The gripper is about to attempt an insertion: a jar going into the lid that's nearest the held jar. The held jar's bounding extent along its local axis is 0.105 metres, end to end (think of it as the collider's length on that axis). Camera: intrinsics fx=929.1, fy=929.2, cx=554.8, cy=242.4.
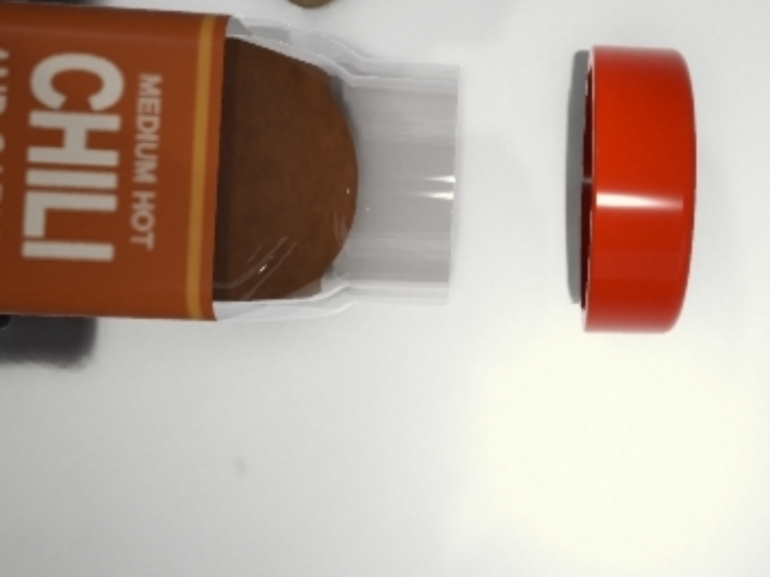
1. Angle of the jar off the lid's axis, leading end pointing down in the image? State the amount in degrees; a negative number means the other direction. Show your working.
Leading end at (455, 186)
50 mm back along its center line: (125, 170)
If it were straight, that would be at (139, 178)
The difference has a component of 7.0 px up in the image
At about 6.46 px/mm, that's 7.0 / 6.46 = 1.1 mm
Its back end leans asin(1.1 / 50) = 1° that way, so its leading end points down in the image
=> 1

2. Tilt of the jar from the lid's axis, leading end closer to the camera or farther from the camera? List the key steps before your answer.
Leading end at (455, 186)
50 mm back along its center line: (125, 170)
If it were straight, that would be at (139, 178)
The difference has a component of 15.2 px closer to the camera
At about 2.96 px/mm, that's 15.2 / 2.96 = 5.1 mm
Its back end leans asin(5.1 / 50) = 6° that way, so its leading end points farther from the camera
=> Farther

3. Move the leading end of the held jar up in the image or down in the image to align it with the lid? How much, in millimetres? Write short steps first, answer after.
Leading end at (455, 186), lid at (587, 189)
Gap along the axis ≈ 20.7 mm
Pushed straight in, it lands at (587, 190)
Its miss has a component of 0.7 px down in the image
Scale that way ≈ 6.42 px/mm
Offset = 0.7 / 6.42 = 0.1 mm
=> Up, 0.1 mm

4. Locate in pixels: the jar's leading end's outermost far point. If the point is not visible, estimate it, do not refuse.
(456, 186)

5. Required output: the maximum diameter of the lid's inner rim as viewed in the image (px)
251 px

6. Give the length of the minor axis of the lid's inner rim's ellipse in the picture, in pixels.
8 px

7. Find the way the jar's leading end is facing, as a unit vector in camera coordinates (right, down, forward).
[0.99, 0.04, 0.10]
